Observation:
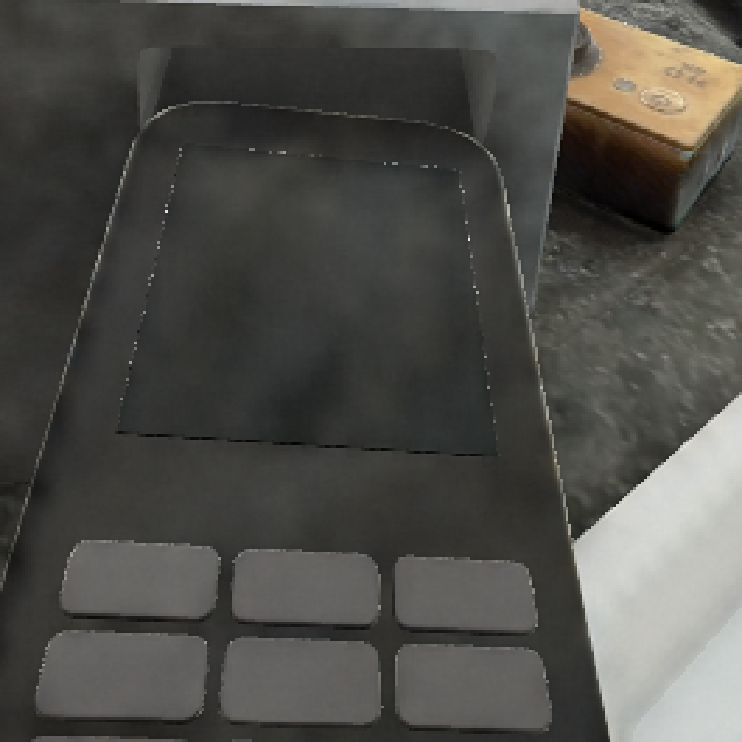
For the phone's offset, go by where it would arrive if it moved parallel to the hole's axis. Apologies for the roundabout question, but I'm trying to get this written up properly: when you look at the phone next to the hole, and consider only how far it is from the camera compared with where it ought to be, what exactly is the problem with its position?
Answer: It's too far from the camera

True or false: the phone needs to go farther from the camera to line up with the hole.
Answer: False

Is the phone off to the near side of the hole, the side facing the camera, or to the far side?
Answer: far

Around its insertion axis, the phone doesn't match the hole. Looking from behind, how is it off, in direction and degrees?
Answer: Clockwise by 7°

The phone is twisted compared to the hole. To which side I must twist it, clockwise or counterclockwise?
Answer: Counterclockwise
